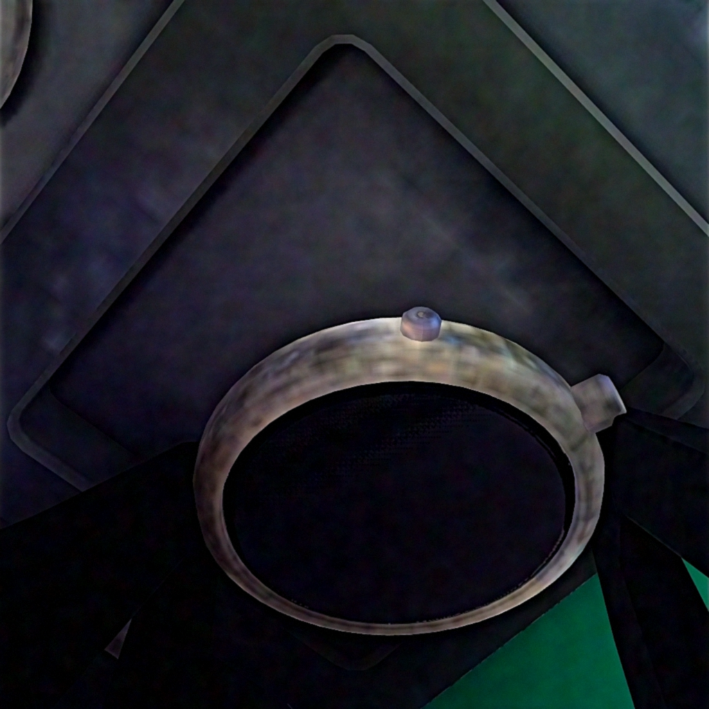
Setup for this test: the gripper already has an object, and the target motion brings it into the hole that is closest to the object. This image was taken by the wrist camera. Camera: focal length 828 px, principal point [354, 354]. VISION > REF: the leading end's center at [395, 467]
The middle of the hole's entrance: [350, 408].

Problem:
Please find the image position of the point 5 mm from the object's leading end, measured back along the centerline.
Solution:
[397, 499]
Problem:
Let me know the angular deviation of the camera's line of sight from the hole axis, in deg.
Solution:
28°
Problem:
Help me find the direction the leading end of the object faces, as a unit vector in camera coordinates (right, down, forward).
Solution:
[-0.01, -0.60, 0.80]
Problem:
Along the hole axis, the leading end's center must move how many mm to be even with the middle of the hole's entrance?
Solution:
9 mm
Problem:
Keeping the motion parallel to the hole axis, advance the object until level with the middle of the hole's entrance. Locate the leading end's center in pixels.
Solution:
[393, 430]
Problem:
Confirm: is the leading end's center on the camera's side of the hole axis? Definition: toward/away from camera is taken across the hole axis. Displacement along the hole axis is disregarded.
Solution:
no
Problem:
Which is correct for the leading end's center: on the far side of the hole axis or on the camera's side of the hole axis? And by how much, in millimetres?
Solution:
far side, 3 mm
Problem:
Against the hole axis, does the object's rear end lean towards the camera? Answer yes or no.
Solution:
no
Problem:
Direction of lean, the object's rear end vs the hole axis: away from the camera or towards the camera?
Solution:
away
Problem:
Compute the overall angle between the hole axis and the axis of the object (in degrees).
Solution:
12°
